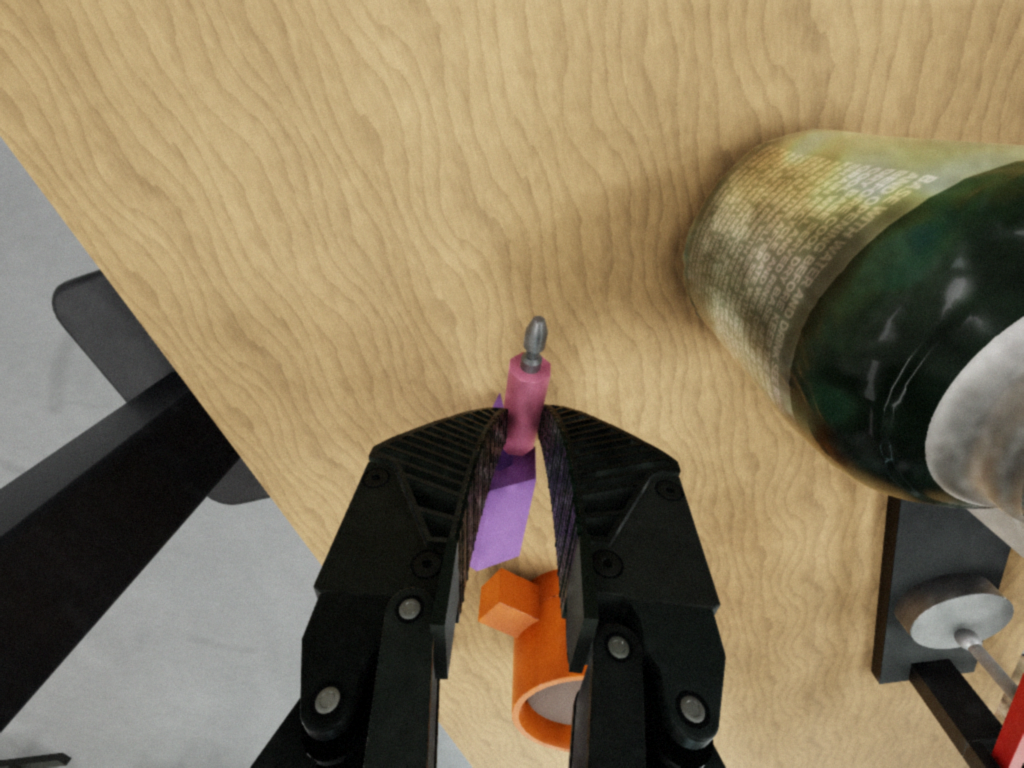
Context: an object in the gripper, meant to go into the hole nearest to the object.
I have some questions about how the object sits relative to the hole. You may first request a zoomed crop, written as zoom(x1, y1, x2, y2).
zoom(420, 320, 630, 530)
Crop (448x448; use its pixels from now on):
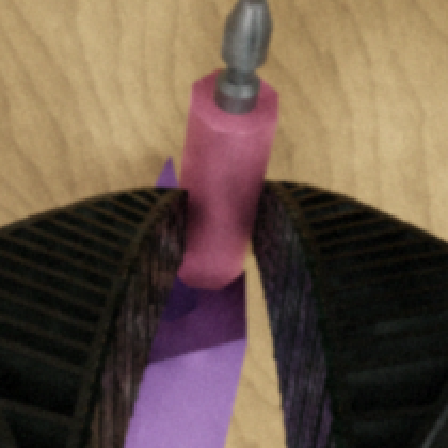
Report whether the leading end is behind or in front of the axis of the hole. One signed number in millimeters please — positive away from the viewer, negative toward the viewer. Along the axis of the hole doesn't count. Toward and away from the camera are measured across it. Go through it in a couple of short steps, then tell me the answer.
Leading end at (205, 258), hole at (155, 290)
Gap along the axis ≈ 2.6 mm
Pushed straight in, it lands at (203, 271)
Its miss has a component of 27.3 px away from the viewer
Scale that way ≈ 3.84 px/mm
Offset = 27.3 / 3.84 = 7.1 mm
So: 7.1
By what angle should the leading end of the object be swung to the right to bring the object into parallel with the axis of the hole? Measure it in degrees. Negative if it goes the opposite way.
0
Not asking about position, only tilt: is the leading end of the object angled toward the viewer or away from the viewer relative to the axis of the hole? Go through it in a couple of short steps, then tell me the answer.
If it were straight, the object would be seen about 53° from end-on
It's seen about 35° from end-on
Its back end leans 53 - 35 = 18° toward the viewer, so its leading end points away from the viewer
So: Away
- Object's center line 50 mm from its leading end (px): (247, 34)
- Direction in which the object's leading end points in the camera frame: [-0.10, 0.66, 0.75]
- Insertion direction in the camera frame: [-0.14, 0.86, 0.49]
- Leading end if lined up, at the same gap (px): (157, 277)
